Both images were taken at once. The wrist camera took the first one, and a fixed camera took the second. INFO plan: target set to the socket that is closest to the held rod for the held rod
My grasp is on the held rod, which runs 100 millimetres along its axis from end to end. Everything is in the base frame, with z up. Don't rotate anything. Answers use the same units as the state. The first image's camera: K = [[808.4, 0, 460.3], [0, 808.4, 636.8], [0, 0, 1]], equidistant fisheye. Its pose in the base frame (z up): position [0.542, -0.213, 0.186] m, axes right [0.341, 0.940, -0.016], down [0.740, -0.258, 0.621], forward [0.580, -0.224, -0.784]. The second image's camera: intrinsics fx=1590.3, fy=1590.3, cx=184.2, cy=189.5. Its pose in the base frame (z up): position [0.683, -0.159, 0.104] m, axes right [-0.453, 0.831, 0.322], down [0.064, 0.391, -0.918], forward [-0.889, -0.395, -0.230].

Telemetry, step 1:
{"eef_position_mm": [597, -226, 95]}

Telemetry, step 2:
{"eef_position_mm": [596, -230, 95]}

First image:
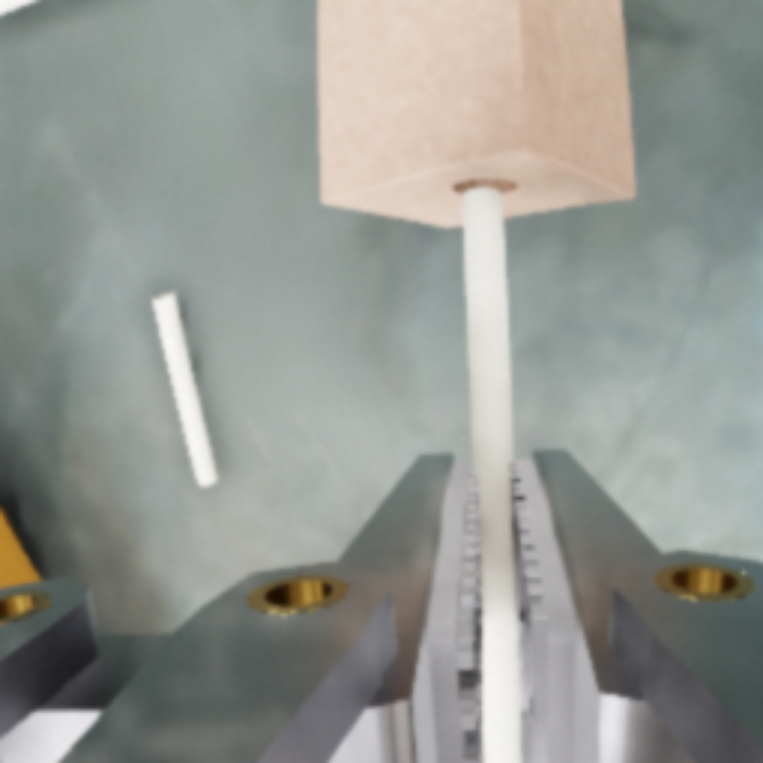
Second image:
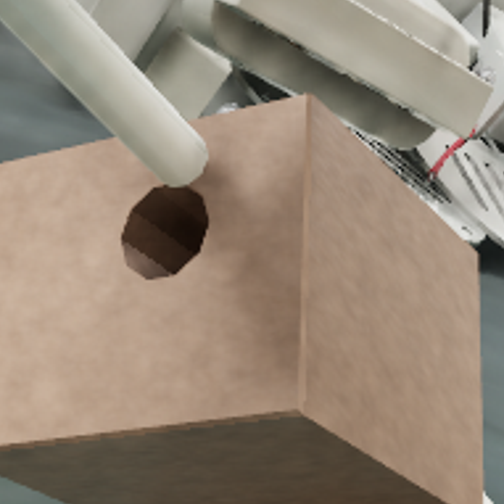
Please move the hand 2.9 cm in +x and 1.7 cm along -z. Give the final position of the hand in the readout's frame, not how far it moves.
[625, -230, 78]
